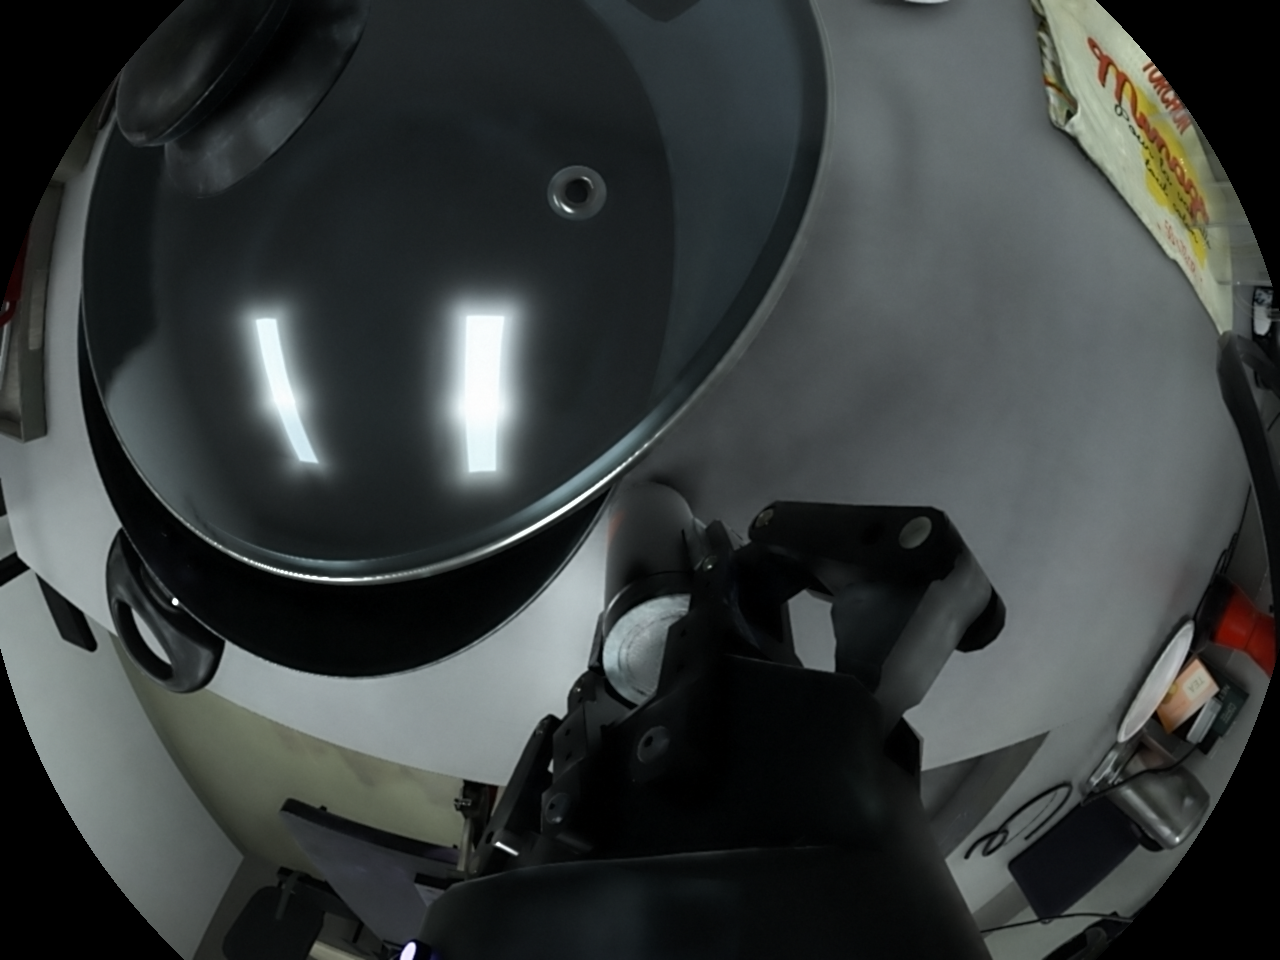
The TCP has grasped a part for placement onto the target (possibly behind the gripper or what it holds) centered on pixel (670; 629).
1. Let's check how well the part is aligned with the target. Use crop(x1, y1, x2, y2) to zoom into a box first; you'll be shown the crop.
crop(560, 500, 780, 720)
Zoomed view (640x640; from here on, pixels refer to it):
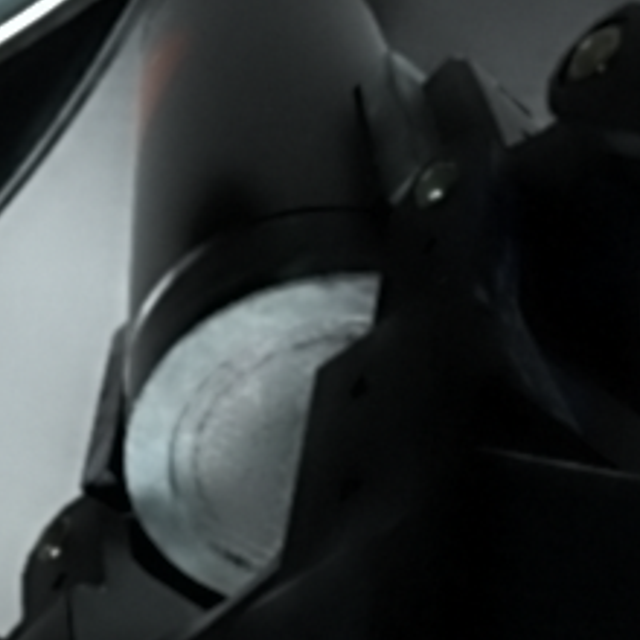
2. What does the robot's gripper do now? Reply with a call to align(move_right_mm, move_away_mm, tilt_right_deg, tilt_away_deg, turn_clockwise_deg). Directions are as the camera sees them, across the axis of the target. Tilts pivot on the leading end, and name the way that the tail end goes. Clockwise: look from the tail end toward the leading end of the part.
align(-0.2, 0.4, 0, 0, 0)
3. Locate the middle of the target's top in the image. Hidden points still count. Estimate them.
(320, 377)
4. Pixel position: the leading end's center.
(324, 385)
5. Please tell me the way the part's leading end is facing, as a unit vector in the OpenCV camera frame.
[-0.05, -0.27, 0.96]
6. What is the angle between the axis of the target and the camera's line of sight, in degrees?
35
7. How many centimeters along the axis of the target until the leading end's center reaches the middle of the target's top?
0.22 cm
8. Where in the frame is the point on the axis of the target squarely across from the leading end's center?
(322, 389)
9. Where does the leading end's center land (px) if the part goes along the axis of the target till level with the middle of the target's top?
(322, 373)
